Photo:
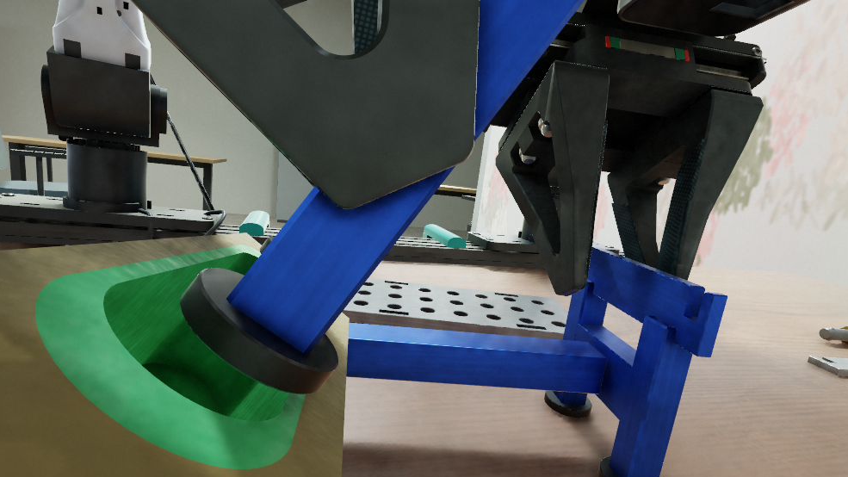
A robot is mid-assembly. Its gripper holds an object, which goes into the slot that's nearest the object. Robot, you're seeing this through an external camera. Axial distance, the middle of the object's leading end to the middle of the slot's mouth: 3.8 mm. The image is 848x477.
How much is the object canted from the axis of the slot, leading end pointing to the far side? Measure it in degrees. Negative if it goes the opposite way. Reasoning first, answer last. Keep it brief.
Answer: If it were straight, the object would be seen about 76° from end-on
It's seen about 75° from end-on
Its tail end leans 76 - 75 = 1° to the near side, so its leading end points to the far side
Final answer: 1
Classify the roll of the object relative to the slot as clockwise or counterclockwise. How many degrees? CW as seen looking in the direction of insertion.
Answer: 4° counterclockwise
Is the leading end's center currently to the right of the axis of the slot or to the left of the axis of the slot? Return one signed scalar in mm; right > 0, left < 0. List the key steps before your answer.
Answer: Leading end at (282, 296), slot at (256, 305)
Gap along the axis ≈ 3.8 mm
Pushed straight in, it lands at (269, 310)
Its miss has a component of 13.3 px right
Scale that way ≈ 5.21 px/mm
Offset = 13.3 / 5.21 = 2.6 mm
Final answer: 2.6
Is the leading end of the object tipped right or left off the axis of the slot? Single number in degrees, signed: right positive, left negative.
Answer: 4
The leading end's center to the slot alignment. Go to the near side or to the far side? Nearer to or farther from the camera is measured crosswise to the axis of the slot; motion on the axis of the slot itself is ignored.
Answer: near side
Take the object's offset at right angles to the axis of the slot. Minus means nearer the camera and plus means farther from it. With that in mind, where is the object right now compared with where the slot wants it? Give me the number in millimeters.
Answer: +2.4 mm
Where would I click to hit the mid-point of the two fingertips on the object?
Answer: (381, 181)
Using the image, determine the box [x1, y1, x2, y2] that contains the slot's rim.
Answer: [105, 252, 317, 418]
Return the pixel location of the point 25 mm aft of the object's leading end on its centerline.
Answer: (359, 197)
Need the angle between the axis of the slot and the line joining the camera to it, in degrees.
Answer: 73
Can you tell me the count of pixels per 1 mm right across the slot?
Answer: 5.3
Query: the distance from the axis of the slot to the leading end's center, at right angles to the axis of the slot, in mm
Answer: 3.5
